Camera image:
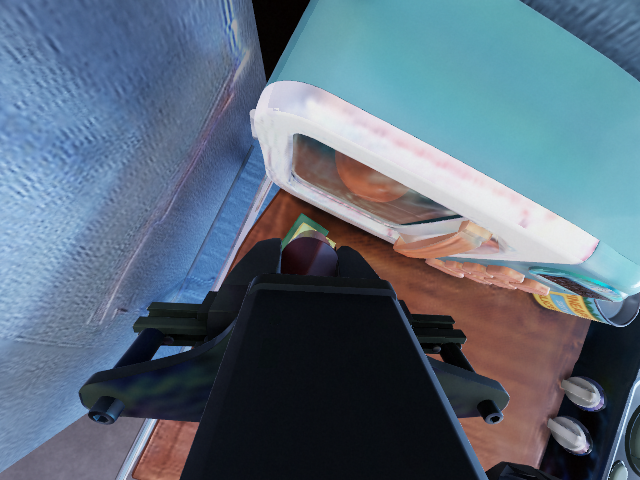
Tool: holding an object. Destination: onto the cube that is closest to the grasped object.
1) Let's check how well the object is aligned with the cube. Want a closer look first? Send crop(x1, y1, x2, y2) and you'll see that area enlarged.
crop(250, 180, 390, 320)
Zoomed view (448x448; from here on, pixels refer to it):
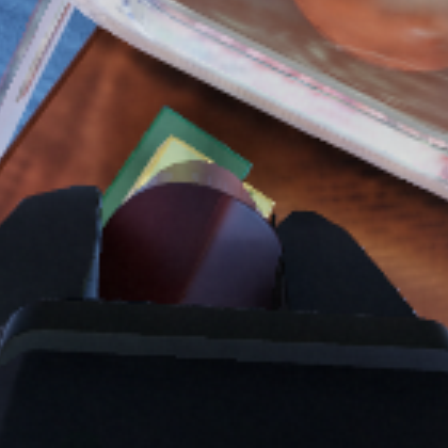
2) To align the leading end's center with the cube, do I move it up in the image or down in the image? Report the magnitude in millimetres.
down, 0.3 mm
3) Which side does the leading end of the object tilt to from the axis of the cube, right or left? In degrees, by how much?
right, 8°
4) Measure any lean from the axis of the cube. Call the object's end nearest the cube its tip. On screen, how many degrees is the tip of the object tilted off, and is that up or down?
5°, up
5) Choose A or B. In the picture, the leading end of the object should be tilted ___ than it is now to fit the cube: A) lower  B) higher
A
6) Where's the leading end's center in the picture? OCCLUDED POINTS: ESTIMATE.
[194, 220]
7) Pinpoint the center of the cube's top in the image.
[191, 221]
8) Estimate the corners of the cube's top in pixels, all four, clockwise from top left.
[171, 132], [277, 202], [211, 308], [101, 239]
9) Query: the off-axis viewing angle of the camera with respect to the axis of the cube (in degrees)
7°
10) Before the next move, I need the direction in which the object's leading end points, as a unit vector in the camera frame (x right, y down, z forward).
[-0.02, -0.08, 1.00]
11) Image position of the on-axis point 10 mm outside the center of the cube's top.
[196, 222]
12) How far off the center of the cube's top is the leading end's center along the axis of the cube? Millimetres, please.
Unclear from nearly end-on: probably 3 to 21 mm. A side view would help.
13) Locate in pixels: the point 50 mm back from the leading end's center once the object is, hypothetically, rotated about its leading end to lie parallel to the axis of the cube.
[232, 229]
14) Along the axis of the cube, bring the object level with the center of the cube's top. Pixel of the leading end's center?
[191, 219]
